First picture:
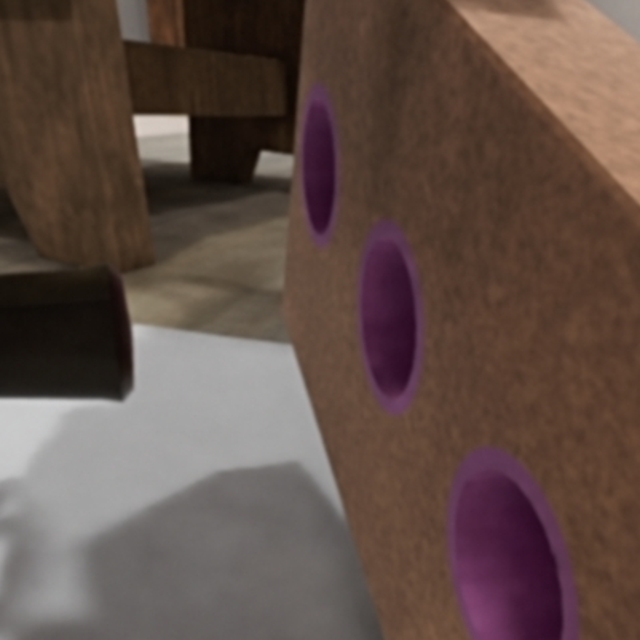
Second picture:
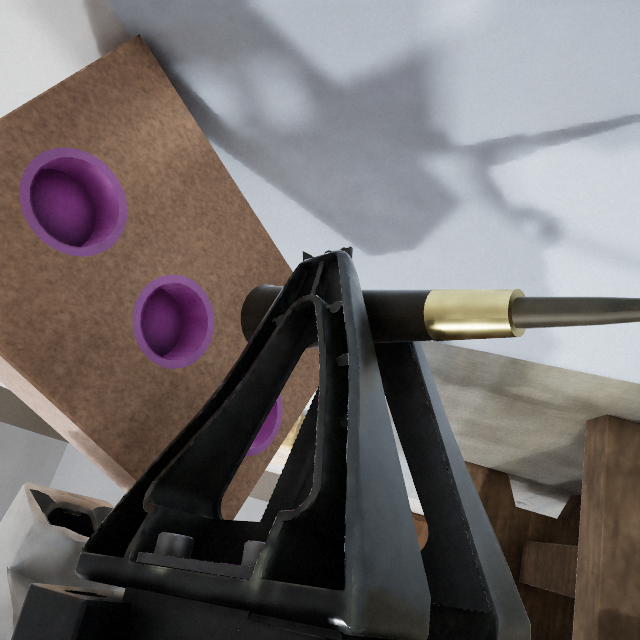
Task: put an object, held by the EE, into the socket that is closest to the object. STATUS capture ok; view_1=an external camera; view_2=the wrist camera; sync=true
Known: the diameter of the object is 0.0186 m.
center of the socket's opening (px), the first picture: (385, 319)
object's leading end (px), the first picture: (133, 333)
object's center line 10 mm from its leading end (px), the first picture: (48, 336)
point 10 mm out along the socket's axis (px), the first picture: (320, 322)
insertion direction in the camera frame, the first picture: [0.91, -0.11, 0.39]
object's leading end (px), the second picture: (262, 319)
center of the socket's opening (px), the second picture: (175, 321)
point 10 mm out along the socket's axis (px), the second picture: (194, 320)
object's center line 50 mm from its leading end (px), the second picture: (420, 315)
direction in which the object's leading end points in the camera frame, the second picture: [-0.73, 0.02, 0.68]
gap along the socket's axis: 35.0 mm
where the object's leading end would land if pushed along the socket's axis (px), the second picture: (188, 322)
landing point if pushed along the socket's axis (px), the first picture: (376, 322)
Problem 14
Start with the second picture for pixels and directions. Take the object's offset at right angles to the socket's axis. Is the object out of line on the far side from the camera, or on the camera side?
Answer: On the far side from the camera, 4.5 mm.
